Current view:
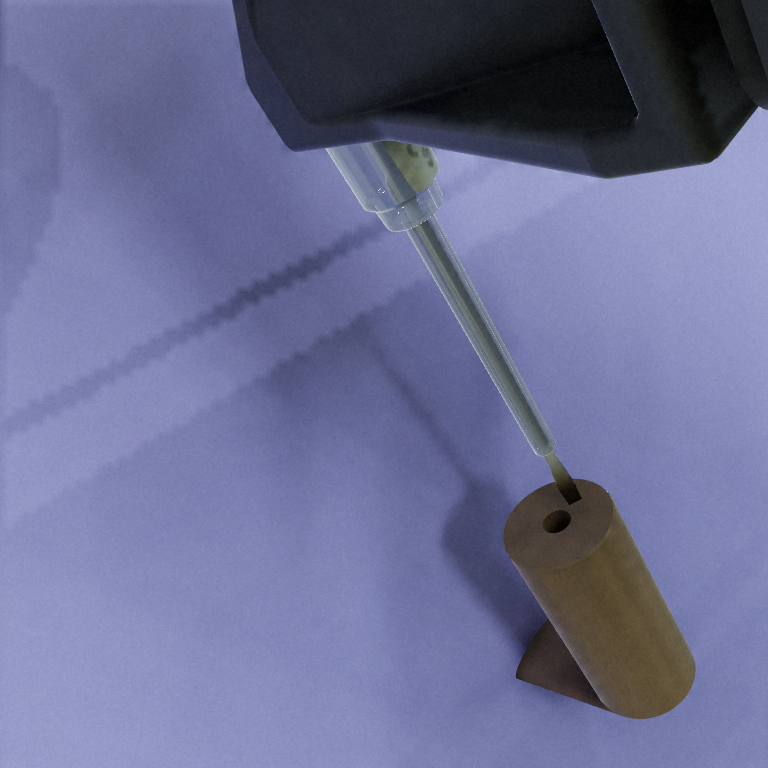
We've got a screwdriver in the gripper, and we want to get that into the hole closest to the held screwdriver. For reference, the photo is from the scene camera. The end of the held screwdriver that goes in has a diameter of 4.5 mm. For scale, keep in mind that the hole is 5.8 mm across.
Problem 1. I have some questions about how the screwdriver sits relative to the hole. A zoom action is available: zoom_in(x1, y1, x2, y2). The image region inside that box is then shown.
zoom_in(450, 400, 670, 620)
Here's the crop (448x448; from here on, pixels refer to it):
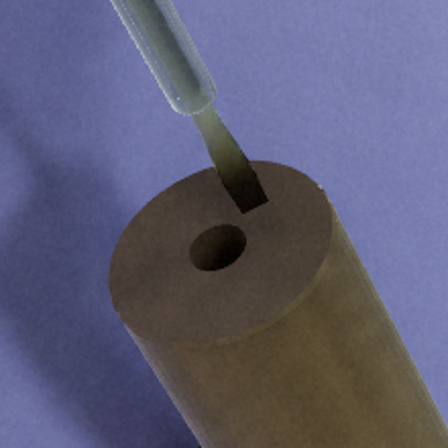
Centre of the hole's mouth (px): x=217, y=247
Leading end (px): x=254, y=206
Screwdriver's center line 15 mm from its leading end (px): x=192, y=94
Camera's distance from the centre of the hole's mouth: 16.7 cm
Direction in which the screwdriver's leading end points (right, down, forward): [0.48, 0.74, 0.48]
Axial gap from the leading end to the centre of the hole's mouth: 1.8 mm
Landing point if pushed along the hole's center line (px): x=261, y=219
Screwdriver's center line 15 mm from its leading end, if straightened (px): x=193, y=94
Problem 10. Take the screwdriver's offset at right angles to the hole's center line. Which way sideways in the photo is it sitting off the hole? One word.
right
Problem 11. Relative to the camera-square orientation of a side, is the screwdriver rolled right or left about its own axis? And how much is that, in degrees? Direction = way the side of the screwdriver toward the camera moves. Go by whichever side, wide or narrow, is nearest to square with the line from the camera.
Left, 1 degree
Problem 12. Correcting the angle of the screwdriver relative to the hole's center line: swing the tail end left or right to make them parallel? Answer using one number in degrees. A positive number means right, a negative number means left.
0
